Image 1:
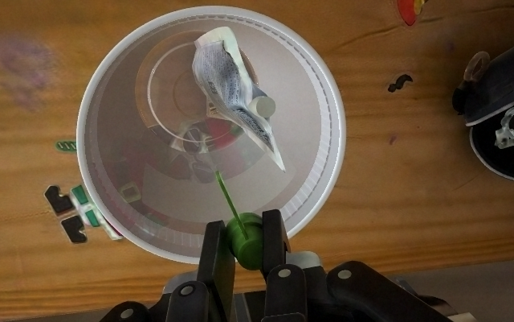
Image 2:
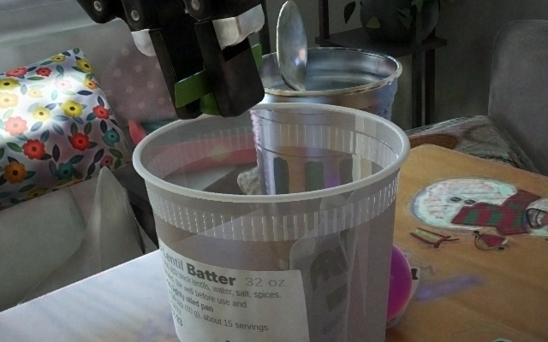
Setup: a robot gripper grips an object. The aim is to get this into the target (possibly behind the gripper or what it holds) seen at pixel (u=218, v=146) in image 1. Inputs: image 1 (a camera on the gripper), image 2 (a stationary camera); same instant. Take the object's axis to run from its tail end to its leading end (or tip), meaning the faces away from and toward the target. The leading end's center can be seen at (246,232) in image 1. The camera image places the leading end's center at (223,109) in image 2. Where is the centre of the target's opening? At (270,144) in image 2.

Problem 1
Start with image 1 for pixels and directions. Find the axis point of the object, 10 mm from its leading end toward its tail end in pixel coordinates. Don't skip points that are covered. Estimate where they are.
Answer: (250,243)

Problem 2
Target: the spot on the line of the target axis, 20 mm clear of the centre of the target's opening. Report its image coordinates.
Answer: (222,159)

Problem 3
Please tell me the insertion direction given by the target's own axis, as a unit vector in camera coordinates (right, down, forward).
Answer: [-0.17, -0.29, 0.94]

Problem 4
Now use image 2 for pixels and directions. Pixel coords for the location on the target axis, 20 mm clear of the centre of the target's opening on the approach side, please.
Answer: (268,99)

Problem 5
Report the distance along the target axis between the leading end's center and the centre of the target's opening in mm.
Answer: 25.0 mm

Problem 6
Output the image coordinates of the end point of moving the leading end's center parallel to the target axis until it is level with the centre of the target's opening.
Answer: (227,168)

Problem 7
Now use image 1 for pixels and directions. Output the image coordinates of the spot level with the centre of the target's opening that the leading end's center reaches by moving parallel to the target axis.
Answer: (238,209)

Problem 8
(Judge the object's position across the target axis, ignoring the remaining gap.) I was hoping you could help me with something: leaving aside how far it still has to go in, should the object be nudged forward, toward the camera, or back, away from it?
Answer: forward

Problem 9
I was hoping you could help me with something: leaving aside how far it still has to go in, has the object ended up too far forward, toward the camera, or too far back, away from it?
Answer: back

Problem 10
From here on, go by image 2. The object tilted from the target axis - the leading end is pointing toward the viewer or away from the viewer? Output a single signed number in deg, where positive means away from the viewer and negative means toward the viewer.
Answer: -1

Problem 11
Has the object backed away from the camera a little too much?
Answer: No

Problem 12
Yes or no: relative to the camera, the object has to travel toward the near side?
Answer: No
